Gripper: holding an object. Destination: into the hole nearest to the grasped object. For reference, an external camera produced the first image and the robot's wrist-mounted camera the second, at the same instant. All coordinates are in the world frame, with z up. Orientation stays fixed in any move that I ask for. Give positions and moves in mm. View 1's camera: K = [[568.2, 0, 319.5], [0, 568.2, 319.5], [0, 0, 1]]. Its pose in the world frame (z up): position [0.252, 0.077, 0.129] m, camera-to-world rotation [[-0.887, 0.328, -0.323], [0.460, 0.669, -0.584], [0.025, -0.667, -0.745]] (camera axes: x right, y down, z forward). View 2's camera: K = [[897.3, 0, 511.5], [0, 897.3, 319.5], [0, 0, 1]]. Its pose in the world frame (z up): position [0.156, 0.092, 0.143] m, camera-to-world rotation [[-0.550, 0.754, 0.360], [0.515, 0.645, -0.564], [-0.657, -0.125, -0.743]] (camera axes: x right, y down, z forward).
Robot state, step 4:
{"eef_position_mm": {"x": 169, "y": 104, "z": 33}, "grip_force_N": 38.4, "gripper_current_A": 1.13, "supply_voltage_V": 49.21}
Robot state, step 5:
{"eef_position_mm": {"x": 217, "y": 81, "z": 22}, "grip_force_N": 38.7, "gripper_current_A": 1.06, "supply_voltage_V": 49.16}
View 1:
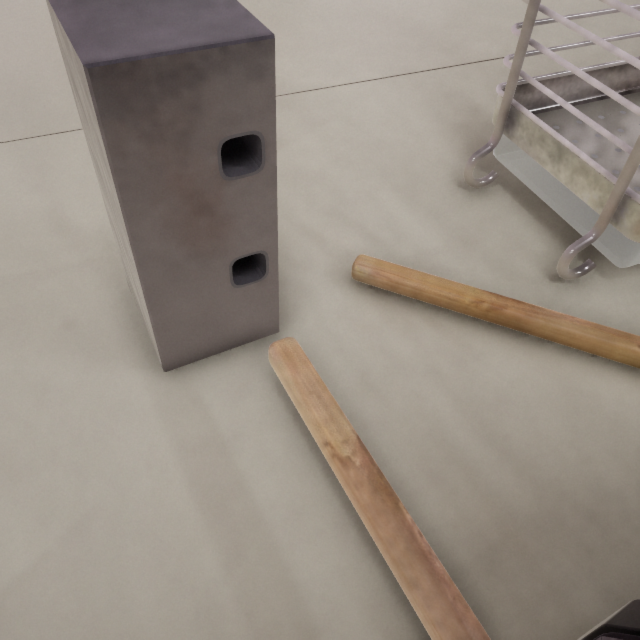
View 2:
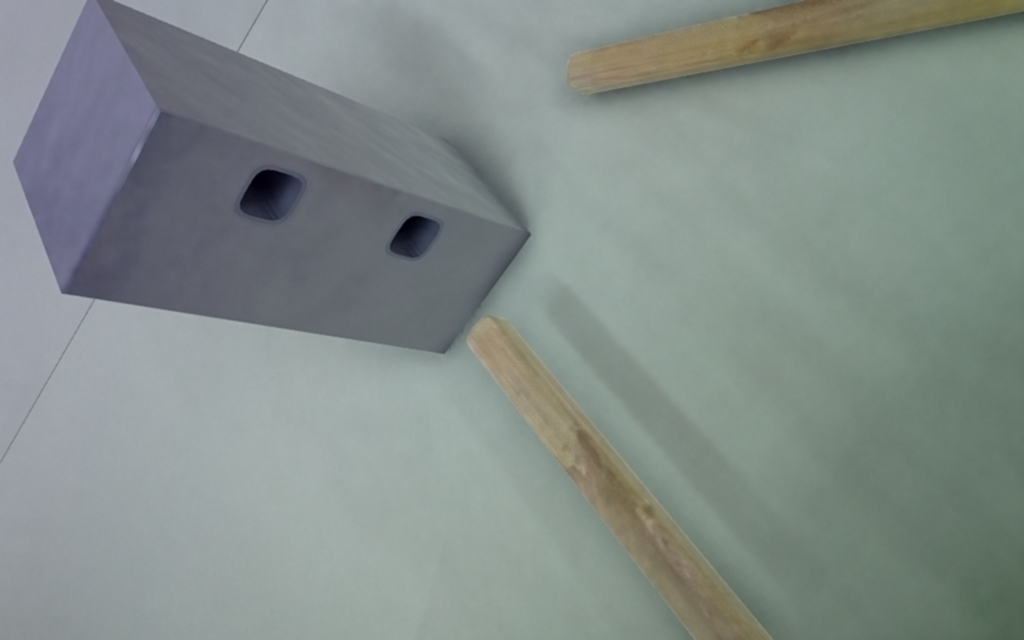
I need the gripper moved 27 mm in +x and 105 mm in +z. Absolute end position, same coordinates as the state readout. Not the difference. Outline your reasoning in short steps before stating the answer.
Now at {"x": 217, "y": 81, "z": 22}
Move by {"x": 27, "y": 0, "z": 105}
x: 217 + 27 = 244
y: 81 + 0 = 81
z: 22 + 105 = 127
Final answer: {"x": 244, "y": 81, "z": 127}
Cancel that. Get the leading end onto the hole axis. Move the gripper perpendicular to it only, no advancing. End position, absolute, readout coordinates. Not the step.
{"x": 215, "y": 81, "z": 26}
